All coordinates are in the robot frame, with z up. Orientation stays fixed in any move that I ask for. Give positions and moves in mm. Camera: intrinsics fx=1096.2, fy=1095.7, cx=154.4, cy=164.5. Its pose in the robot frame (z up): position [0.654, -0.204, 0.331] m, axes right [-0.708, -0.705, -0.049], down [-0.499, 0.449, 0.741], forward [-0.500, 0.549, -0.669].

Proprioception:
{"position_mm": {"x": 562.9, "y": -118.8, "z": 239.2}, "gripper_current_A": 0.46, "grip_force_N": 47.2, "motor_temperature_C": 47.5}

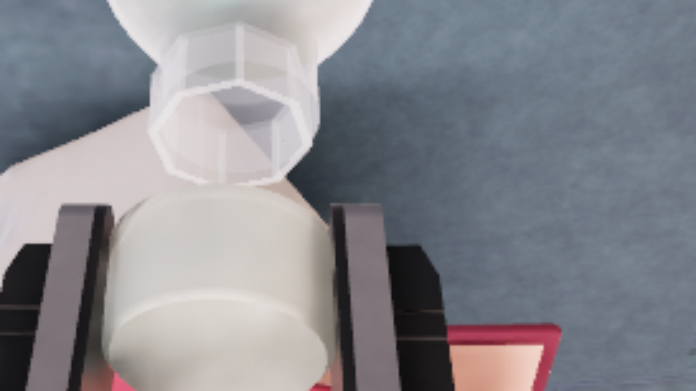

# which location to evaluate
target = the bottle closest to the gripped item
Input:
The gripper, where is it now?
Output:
{"x": 562.9, "y": -118.8, "z": 239.2}
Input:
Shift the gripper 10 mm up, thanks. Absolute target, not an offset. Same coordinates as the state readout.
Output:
{"x": 562.9, "y": -118.8, "z": 249.2}
